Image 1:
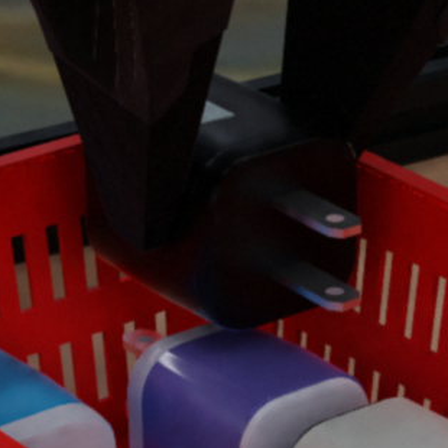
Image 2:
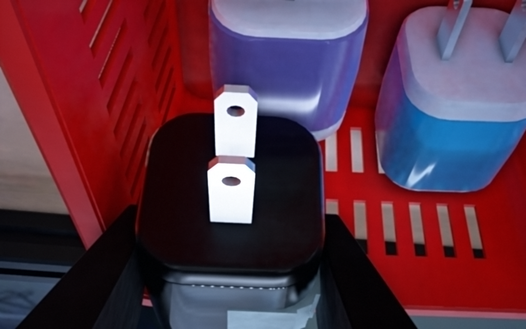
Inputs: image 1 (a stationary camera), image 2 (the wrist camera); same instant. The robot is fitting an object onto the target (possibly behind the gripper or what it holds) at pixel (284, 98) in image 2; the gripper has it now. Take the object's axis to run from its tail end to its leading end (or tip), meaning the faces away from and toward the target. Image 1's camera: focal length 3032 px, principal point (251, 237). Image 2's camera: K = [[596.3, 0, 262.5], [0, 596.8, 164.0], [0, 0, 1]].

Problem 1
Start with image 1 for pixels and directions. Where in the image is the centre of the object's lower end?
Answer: (219, 286)
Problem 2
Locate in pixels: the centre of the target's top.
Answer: (246, 354)
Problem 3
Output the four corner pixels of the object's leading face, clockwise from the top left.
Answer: (98, 267), (212, 233), (344, 305), (228, 343)
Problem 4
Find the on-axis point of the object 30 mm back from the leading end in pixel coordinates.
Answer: (218, 120)
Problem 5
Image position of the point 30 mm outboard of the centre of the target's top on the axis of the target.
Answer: (243, 184)
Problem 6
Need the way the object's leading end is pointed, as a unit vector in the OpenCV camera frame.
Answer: [0.00, 0.91, 0.41]
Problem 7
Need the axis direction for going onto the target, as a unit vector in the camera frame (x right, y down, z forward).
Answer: [0.02, 0.92, 0.40]
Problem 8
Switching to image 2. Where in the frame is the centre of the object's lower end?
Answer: (236, 165)
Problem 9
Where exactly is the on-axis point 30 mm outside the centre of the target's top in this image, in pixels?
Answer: (285, 247)
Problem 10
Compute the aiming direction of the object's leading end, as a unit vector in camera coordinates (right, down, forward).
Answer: [0.02, -0.83, 0.56]
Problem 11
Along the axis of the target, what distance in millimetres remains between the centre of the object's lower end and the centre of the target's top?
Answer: 3.1 mm
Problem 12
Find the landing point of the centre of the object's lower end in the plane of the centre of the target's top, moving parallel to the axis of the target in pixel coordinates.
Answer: (237, 153)
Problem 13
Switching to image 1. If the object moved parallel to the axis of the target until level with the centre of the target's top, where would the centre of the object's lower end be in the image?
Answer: (220, 302)
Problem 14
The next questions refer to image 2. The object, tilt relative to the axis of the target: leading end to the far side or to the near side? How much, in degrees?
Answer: Far side, 1°
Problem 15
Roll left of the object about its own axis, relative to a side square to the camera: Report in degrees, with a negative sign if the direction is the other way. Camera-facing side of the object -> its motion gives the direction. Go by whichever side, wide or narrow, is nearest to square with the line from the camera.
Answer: 1
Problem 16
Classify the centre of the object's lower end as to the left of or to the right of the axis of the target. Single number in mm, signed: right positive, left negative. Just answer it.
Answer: -9.0
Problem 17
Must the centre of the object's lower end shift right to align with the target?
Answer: Yes
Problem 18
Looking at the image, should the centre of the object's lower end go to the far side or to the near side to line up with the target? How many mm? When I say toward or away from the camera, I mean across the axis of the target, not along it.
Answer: Near side, 18.5 mm
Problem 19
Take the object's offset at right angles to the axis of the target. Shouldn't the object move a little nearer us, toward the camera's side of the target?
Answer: Yes
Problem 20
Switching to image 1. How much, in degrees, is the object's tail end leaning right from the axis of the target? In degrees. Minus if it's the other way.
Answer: 1
